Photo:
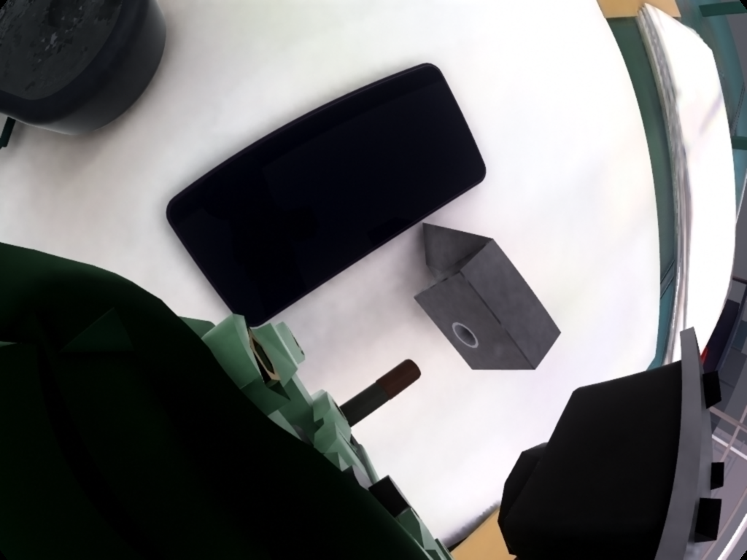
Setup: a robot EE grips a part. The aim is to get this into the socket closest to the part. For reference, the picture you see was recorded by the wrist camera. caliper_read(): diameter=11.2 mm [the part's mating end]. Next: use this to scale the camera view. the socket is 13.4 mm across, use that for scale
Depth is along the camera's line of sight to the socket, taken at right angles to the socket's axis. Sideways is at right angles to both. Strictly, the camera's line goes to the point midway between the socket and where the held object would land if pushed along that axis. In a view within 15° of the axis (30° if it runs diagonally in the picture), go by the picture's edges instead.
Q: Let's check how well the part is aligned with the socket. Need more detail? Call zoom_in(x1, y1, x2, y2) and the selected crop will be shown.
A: zoom_in(350, 260, 530, 440)
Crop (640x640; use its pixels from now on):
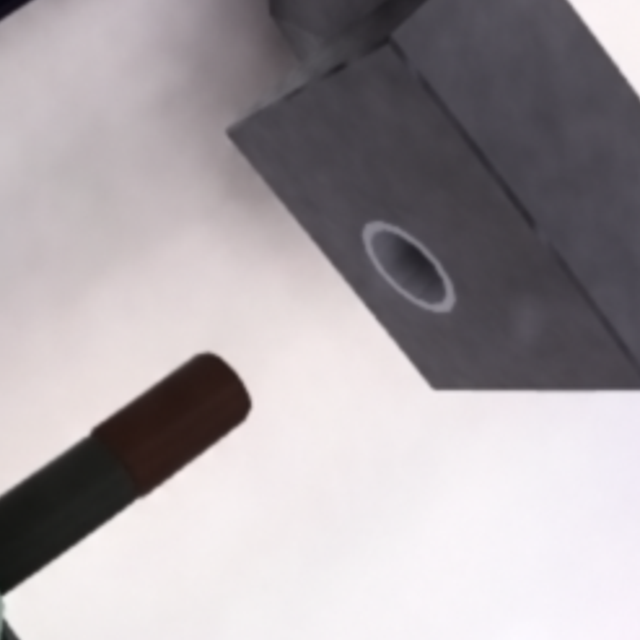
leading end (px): [228, 381]
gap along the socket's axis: 27.0 mm
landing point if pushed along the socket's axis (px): [360, 251]
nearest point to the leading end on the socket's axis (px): [271, 406]
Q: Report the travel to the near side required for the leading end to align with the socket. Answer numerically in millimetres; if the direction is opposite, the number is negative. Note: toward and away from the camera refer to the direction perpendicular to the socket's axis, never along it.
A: 7.2
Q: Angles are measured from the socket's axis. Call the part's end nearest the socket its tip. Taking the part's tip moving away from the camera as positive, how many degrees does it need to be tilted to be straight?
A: -8°
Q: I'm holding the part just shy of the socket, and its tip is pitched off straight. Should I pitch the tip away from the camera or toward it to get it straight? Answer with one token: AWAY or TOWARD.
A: TOWARD
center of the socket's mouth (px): [408, 267]
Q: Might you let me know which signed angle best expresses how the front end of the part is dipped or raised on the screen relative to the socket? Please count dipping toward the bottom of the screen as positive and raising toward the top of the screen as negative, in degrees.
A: +6°
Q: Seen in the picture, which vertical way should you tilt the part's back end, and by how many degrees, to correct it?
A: Down, 6°
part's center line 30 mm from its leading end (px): [49, 512]
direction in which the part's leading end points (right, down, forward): [0.79, -0.45, 0.42]
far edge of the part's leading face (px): [217, 392]
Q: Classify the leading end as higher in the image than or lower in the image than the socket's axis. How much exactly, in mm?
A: higher, 6.4 mm
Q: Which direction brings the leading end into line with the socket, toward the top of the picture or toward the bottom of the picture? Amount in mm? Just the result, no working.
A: down, 6.4 mm
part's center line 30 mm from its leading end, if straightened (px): [61, 533]
